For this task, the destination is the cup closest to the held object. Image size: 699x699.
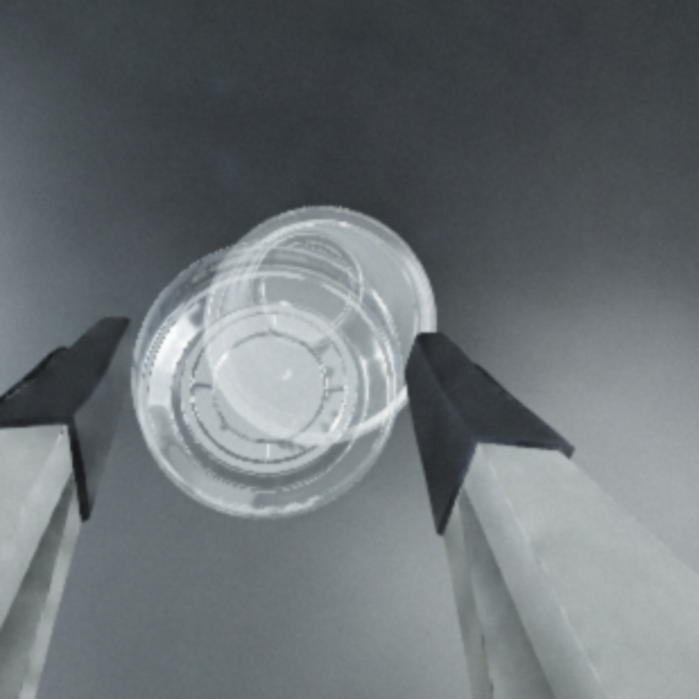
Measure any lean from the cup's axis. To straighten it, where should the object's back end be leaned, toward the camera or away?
It should be leaned toward the camera.

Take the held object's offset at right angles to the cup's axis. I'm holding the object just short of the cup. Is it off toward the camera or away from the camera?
It's off away from the camera.

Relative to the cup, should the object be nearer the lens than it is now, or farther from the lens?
Nearer

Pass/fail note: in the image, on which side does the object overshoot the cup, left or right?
Left

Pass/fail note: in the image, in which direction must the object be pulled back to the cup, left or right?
Right
